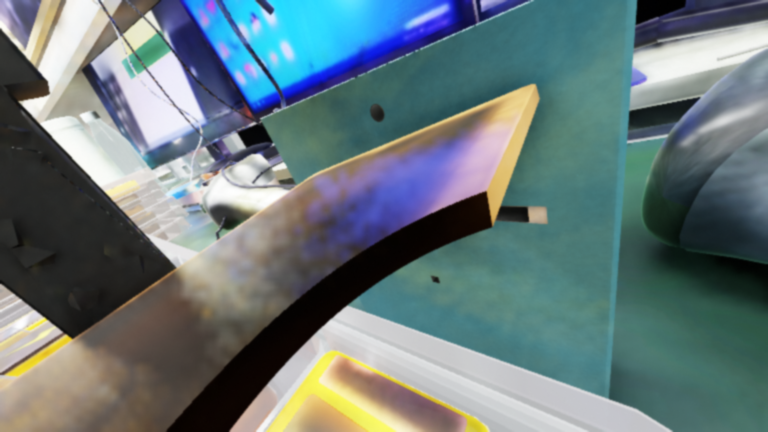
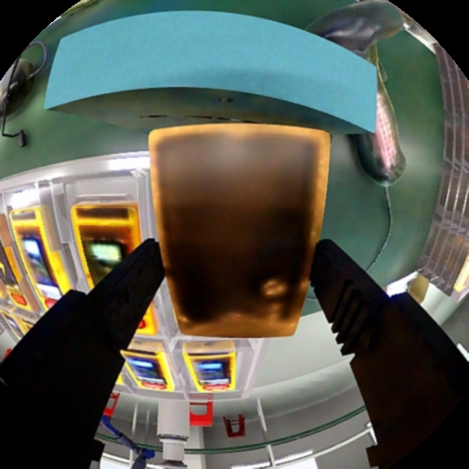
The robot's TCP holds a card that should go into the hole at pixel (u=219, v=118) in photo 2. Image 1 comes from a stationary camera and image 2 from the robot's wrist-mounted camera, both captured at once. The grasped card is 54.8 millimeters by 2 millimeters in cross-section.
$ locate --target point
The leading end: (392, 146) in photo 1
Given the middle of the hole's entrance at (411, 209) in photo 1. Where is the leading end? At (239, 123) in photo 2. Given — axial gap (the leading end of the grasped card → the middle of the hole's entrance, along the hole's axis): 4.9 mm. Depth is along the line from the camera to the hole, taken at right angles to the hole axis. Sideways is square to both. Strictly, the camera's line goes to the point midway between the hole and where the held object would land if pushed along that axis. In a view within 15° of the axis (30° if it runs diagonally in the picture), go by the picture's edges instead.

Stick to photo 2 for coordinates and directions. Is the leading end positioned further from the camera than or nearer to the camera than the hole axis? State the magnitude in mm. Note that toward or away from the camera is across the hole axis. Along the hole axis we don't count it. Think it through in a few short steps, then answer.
Photo 2: leading end at (239, 123), hole at (219, 118)
Photo 1: leading end at (392, 146), hole at (411, 209)
Let g be the gap along the axis, d the offset away from photo 2's camera, and s the offset to the right in photo 2
s ≈ 6.5 mm
In photo 2 it looks 1.0 mm out along the axis: 0.98 g + 0.2 d - 0.01 s = 1.0
In photo 1 it looks -11.9 mm across the axis (right is positive): 0.83 d + 0.56 s = -11.9
Solving: g = 4.9 mm, d = -18.7 mm
Answer: 18.7 mm nearer

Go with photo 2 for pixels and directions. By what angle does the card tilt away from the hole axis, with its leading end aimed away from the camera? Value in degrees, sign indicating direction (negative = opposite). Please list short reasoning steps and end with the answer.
Leading end at (239, 123)
50 mm back along its center line: (238, 274)
If it were straight, that would be at (223, 275)
The difference has a component of 0.7 px further from the camera
At about 1.58 px/mm, that's 0.7 / 1.58 = 0.4 mm
Its back end leans asin(0.4 / 50) = 0° that way
Answer: 0

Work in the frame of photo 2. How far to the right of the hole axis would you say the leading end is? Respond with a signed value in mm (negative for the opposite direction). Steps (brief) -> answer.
Leading end at (239, 123), hole at (219, 118)
Gap along the axis ≈ 4.9 mm
Pushed straight in, it lands at (241, 108)
Its miss has a component of 19.7 px to the right
Scale that way ≈ 3.02 px/mm
Offset = 19.7 / 3.02 = 6.5 mm
Answer: 6.5

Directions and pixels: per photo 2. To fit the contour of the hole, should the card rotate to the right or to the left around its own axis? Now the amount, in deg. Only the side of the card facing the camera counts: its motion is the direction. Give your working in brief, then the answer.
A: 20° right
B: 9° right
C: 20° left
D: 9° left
Across its leading end, its midline runs from (150, 130) to (328, 131)
Matched to the hole, that would run from (145, 129) to (322, 132)
So it's rolled about 9° to the left
Answer: B
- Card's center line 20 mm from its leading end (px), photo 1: (333, 195)
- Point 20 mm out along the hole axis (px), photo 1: (364, 259)
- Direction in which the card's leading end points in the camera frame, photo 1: [0.49, -0.56, 0.67]
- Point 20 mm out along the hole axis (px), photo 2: (214, 168)
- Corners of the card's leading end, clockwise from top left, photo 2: (149, 130), (329, 131), (327, 132), (151, 131)
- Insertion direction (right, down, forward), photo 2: [0.11, -0.92, -0.38]
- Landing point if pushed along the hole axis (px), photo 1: (404, 137)
